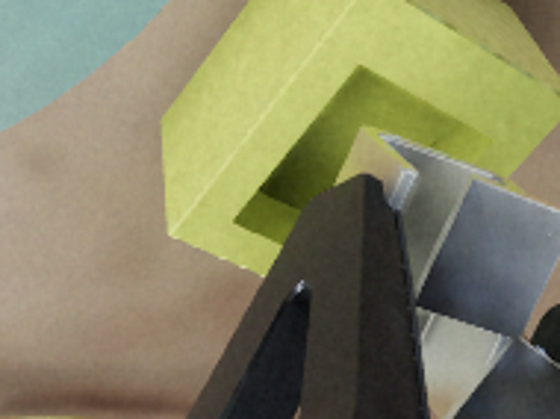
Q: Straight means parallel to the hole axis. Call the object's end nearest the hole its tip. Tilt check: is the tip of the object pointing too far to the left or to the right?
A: left
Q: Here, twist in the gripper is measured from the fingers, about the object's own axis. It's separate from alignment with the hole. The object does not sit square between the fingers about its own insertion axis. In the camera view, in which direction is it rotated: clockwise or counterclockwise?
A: Counterclockwise
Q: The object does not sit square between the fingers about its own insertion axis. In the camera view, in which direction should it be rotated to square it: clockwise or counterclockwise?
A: Clockwise
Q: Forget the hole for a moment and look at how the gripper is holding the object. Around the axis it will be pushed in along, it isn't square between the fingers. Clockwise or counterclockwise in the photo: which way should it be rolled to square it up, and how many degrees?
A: clockwise, 6.9 degrees
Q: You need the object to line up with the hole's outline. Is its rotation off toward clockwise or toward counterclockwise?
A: It's off toward counterclockwise.
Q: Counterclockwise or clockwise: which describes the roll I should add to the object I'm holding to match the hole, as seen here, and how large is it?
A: Clockwise, 7.6°.
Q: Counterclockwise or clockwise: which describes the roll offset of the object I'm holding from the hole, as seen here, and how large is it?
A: Counterclockwise, 7.6°.
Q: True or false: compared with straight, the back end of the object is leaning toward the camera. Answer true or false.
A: true
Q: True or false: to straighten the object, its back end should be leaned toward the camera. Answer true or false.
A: false
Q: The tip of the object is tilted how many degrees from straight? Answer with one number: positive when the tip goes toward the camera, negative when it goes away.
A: -11.0°
